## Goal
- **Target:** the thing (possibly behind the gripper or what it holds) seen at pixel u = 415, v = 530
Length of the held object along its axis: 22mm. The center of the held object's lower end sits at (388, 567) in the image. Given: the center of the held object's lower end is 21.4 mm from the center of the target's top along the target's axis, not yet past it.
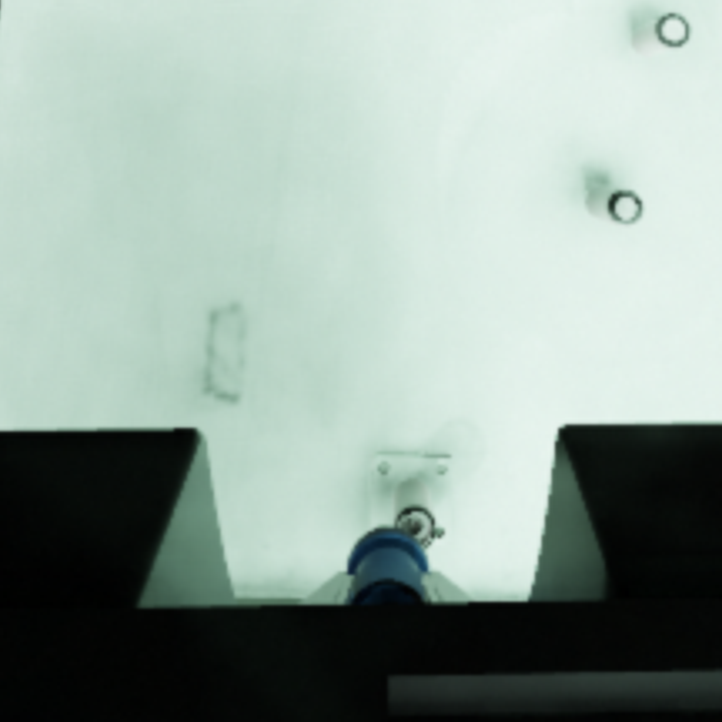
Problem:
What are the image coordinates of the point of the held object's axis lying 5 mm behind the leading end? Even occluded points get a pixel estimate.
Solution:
(387, 585)
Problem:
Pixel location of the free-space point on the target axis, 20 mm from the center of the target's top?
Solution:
(421, 581)
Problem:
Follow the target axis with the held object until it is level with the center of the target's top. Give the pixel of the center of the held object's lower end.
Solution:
(385, 514)
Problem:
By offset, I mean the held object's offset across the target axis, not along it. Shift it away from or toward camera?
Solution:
Away
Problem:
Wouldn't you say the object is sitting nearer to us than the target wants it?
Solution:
Yes
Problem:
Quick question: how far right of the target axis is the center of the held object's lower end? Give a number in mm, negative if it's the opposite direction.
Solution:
-5.6
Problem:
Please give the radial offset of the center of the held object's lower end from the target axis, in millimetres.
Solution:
6.6
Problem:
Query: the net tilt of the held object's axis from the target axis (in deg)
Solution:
6
